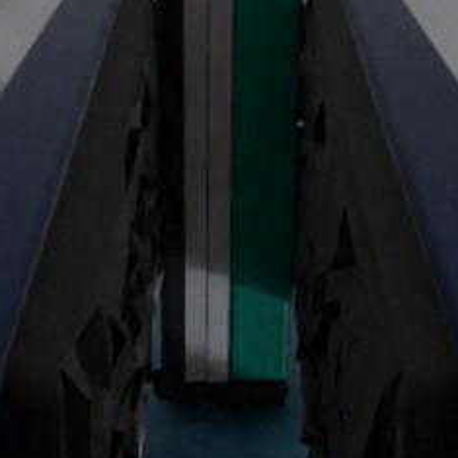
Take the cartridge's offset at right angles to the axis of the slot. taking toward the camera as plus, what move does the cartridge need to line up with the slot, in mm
-2.3 mm

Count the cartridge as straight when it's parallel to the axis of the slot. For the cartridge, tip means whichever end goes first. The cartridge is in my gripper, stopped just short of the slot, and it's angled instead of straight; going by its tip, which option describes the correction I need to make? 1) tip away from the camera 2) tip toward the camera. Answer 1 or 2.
2

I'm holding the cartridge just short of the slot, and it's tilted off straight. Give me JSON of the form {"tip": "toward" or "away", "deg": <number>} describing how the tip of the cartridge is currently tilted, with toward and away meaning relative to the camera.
{"tip": "away", "deg": 2}

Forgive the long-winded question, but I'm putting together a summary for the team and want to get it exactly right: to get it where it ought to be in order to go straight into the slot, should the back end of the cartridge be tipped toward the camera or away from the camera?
Away
